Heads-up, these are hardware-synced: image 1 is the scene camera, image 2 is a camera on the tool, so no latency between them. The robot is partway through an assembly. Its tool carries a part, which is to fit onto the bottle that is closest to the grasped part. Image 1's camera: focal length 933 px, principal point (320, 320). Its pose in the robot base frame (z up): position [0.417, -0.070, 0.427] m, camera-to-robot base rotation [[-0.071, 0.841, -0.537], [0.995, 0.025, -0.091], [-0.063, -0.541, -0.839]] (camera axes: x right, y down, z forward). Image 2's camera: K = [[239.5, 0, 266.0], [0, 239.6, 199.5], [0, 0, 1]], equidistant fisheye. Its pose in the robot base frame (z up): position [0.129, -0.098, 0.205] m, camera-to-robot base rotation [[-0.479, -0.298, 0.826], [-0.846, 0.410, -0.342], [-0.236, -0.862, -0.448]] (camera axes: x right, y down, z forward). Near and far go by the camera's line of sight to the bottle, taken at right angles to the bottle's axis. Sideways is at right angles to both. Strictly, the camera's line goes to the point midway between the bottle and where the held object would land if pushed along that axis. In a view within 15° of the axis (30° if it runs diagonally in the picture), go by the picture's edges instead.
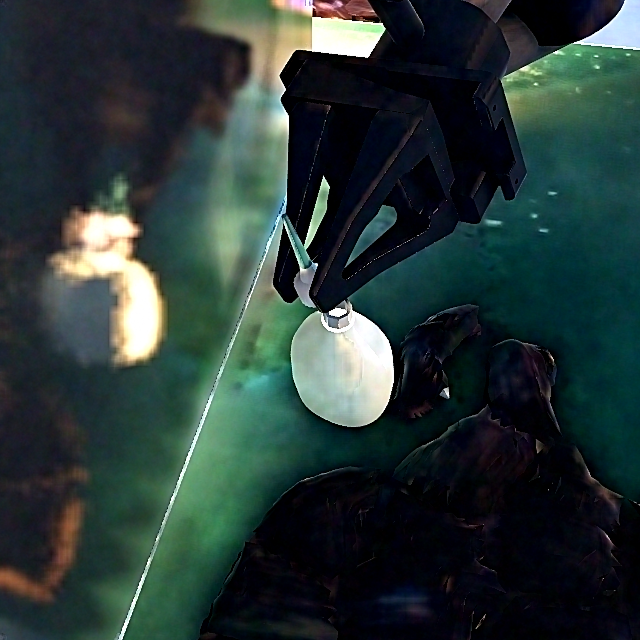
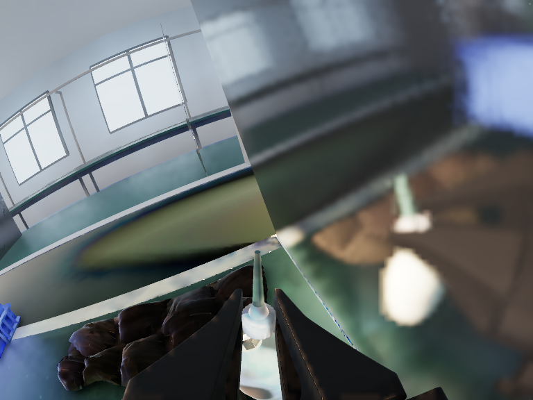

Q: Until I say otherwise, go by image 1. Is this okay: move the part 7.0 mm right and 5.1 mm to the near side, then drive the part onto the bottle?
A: Not yet. Tilt the part's tail end 12 degrees right and 7 degrees to the near side, pivoting on its lower end. Then make that move, and push it straight on.
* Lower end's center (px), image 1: (318, 292)
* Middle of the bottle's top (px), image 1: (337, 307)
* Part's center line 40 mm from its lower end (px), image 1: (289, 227)
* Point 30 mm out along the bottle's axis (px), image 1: (333, 264)
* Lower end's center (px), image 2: (258, 326)
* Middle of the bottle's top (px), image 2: (244, 333)
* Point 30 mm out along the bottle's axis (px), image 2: (223, 297)
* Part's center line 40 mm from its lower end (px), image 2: (257, 265)
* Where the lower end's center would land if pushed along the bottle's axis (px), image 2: (261, 330)
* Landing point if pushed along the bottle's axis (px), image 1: (319, 298)
